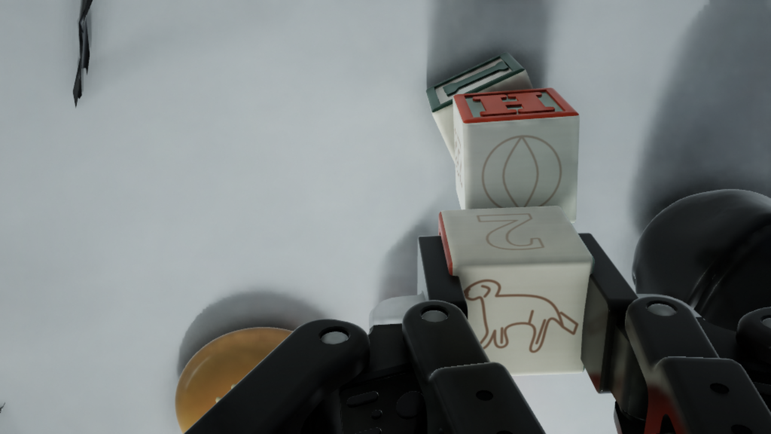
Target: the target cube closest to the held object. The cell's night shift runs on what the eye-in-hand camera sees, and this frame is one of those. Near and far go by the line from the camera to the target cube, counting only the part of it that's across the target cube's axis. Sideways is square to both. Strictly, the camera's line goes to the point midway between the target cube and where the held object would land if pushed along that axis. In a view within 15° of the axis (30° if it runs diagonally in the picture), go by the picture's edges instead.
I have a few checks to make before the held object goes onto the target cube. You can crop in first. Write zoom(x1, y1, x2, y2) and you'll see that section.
zoom(280, 0, 680, 400)
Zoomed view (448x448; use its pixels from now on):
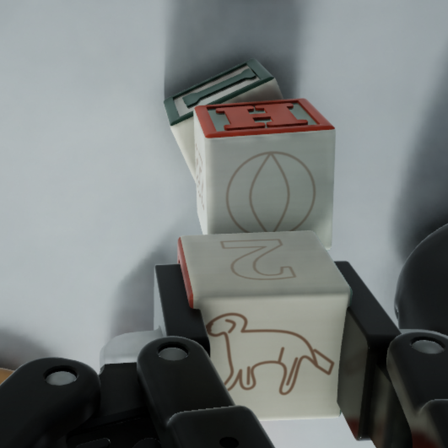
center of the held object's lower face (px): [244, 290]
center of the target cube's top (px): [270, 196]
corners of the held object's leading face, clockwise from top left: [176, 233], [315, 228], [307, 344], [177, 349]
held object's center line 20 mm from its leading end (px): [260, 333]
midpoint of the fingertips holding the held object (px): [248, 304]
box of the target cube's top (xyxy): [204, 126, 337, 261]
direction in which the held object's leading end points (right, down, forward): [-0.02, -0.38, 0.92]
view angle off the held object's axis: 28°
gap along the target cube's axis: 9.2 mm
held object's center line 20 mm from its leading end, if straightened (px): [258, 333]
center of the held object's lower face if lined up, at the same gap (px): [278, 210]

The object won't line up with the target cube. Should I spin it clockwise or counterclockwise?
Spin it 2° counterclockwise.

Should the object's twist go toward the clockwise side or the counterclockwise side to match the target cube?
counterclockwise

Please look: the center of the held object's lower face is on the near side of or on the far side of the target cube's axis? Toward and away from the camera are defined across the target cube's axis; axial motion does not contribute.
far side

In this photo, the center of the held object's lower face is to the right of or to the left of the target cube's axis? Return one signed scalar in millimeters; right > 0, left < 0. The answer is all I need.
-14.1

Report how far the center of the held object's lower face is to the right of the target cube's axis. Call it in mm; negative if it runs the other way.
-14.1

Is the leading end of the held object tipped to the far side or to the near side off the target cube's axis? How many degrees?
0°

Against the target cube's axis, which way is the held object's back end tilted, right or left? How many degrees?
1° right

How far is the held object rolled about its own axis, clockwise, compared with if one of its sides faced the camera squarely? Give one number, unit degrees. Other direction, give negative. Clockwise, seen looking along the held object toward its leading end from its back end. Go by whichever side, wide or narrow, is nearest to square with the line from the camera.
20
